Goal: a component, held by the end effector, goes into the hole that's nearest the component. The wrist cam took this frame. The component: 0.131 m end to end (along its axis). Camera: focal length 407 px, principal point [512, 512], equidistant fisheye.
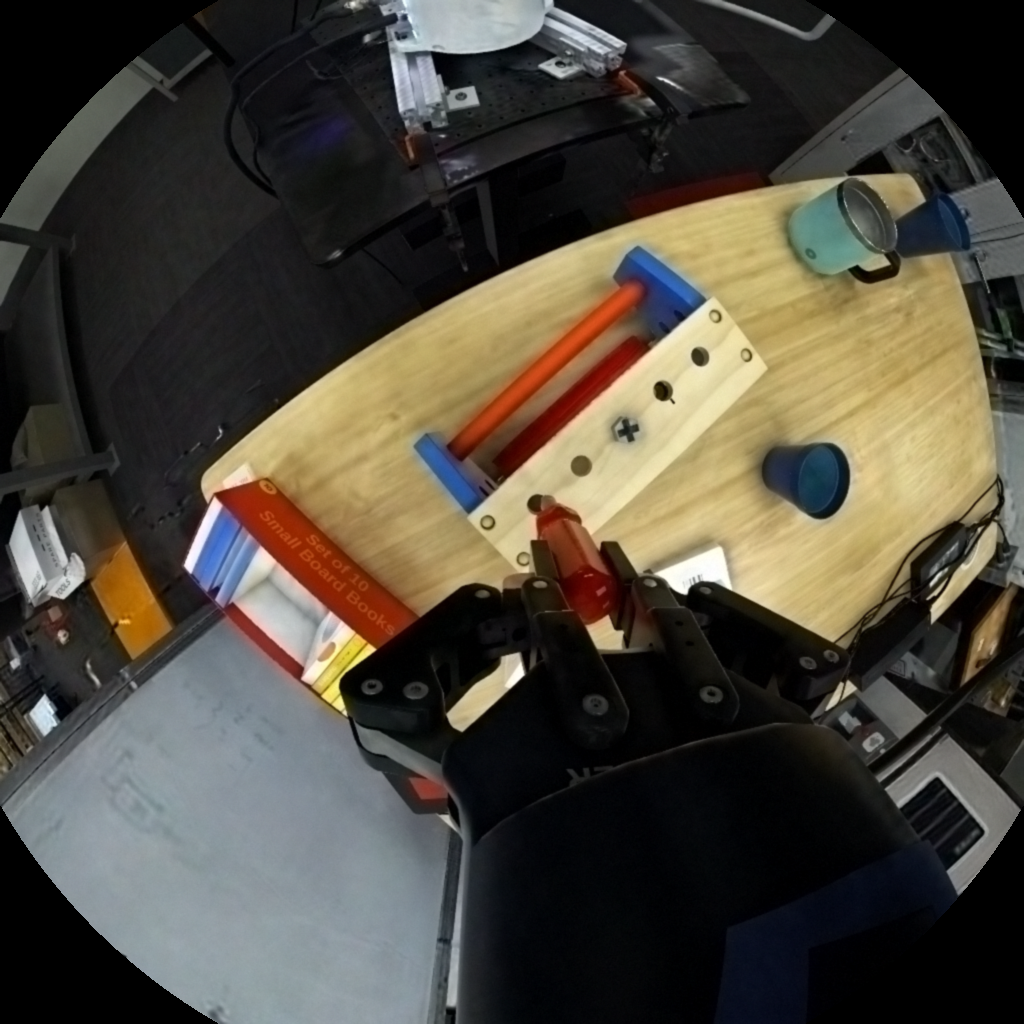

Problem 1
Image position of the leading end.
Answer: [545, 497]

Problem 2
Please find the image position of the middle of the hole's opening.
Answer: [537, 504]

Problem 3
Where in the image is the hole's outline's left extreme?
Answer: [527, 504]

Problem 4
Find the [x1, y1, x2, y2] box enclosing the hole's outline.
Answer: [527, 494, 548, 515]

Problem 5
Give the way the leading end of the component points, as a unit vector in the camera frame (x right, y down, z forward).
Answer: [-0.04, -0.31, 0.95]

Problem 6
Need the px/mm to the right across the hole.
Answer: 1.4

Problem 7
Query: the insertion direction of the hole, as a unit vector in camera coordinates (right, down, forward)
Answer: [0.02, -0.23, 0.97]

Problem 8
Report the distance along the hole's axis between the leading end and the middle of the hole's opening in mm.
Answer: Hard to tell from nearly end-on: roughly 6 to 35 mm. A side view would settle it.

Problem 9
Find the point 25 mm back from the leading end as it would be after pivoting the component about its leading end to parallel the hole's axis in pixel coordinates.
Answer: [548, 505]

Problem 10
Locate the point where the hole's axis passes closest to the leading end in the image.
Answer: [538, 510]

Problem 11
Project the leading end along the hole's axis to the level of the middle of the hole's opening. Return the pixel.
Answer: [544, 493]

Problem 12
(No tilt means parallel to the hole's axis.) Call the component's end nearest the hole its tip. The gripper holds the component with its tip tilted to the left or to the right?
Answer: The tip is tilted to the left.

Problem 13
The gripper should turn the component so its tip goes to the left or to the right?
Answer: So the tip goes to the right.

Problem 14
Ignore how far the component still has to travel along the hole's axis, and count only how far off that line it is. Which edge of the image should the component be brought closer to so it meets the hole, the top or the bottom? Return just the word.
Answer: bottom

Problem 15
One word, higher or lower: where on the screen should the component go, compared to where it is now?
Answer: lower

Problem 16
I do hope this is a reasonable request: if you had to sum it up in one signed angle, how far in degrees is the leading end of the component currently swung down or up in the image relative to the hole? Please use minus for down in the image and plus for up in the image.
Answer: +5.0°

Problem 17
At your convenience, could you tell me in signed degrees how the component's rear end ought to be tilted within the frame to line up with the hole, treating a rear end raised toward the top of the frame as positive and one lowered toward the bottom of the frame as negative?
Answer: +5.0°

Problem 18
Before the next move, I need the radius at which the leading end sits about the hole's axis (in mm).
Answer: 9.4
